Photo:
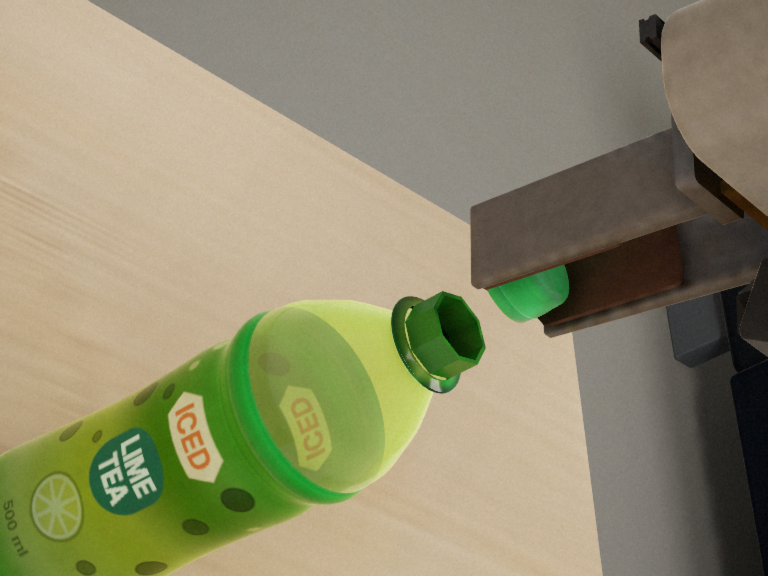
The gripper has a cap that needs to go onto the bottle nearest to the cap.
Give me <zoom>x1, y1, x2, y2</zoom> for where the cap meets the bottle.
<zoom>370, 180, 580, 390</zoom>
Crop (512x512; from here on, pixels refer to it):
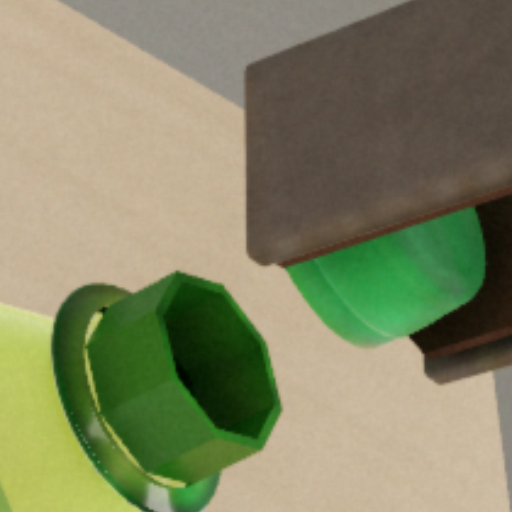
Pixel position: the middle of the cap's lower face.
(323, 243)
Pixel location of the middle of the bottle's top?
(219, 359)
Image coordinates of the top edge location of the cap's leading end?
(268, 139)
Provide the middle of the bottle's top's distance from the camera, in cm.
70.4 cm
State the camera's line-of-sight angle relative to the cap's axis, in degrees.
67.6
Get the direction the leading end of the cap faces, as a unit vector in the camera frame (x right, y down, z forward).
[-0.80, 0.43, 0.42]
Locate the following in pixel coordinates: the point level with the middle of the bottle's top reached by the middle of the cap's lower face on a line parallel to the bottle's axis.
(212, 300)
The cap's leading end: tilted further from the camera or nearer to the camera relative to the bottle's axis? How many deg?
7.1° nearer
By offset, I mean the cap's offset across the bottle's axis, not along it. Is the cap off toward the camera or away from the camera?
away from the camera
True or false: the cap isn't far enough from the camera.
False
